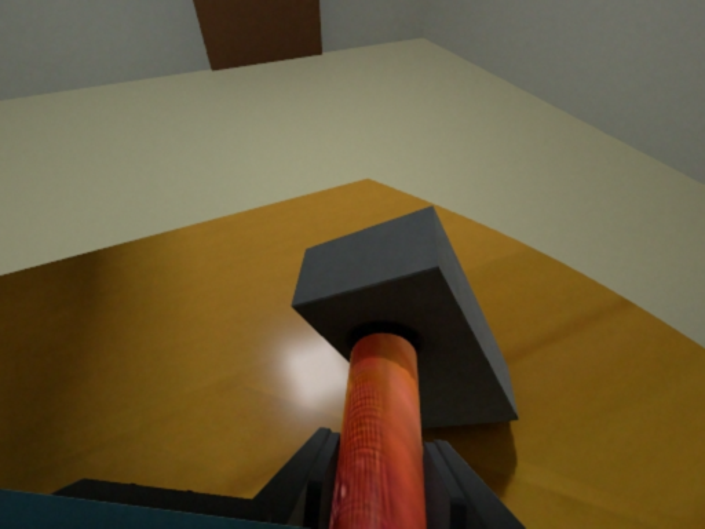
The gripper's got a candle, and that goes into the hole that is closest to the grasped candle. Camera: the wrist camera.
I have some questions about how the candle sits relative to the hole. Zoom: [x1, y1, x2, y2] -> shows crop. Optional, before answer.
[220, 189, 560, 529]
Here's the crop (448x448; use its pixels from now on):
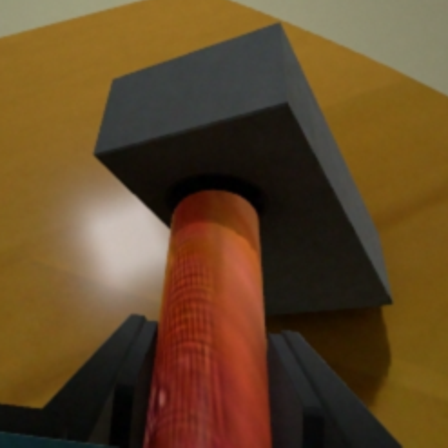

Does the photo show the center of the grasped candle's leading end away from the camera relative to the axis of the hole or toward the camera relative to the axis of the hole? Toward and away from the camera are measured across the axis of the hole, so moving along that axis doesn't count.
Away

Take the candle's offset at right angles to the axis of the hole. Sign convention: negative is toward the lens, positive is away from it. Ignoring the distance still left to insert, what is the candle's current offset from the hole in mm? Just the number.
4.3

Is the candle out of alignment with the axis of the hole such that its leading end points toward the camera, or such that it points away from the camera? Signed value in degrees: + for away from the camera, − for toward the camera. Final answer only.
13

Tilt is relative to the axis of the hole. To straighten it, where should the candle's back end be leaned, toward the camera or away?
It should be leaned away from the camera.

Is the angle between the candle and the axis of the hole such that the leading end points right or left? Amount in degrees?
Left, 1°

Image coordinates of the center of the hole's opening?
[216, 202]

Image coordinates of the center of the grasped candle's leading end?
[215, 220]

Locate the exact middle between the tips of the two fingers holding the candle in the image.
[209, 378]

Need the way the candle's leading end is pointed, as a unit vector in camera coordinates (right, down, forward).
[0.09, -0.56, 0.82]

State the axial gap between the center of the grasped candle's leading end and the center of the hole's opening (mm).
3.4 mm

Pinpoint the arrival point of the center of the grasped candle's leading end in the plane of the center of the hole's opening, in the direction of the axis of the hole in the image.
[215, 210]
